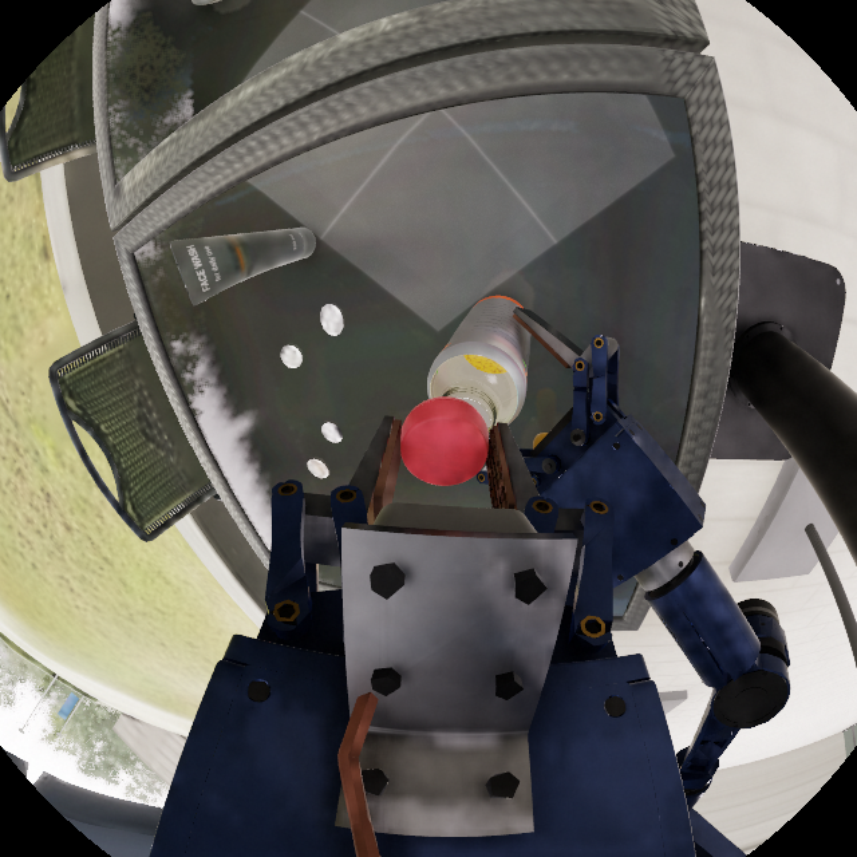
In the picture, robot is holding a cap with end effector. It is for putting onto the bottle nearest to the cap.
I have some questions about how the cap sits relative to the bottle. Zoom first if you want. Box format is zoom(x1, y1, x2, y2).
zoom(410, 320, 560, 470)
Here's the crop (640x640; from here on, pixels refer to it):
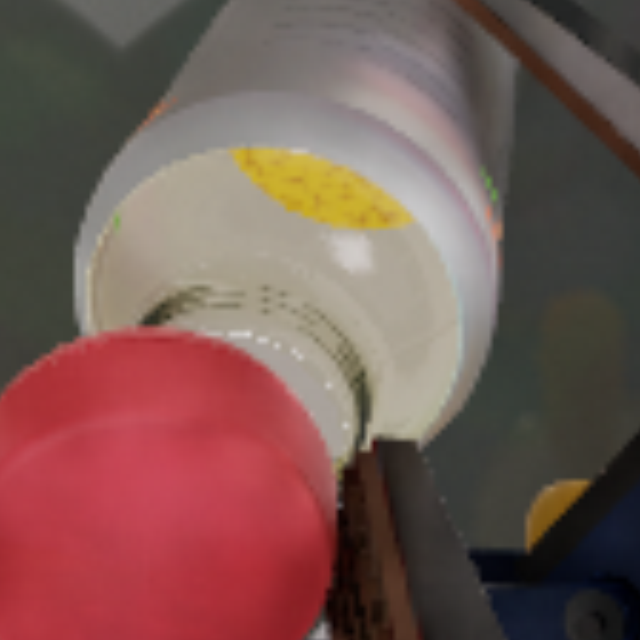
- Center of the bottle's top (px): (228, 436)
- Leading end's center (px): (149, 474)
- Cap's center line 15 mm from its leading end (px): (147, 555)
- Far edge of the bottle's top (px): (188, 529)
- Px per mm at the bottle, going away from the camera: 7.0
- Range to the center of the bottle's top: 18.6 cm
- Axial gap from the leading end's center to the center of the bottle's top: 18.1 mm
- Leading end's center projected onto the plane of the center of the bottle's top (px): (187, 391)
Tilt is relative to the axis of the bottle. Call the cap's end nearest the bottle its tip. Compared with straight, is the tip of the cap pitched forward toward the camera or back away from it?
The tip is pitched back away from the camera.
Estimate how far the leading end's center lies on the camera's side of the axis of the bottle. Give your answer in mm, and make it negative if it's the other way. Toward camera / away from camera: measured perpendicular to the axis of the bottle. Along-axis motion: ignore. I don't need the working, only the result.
3.7
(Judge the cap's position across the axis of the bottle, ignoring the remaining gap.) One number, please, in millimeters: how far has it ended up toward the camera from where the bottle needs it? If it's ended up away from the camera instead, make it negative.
+3.7 mm
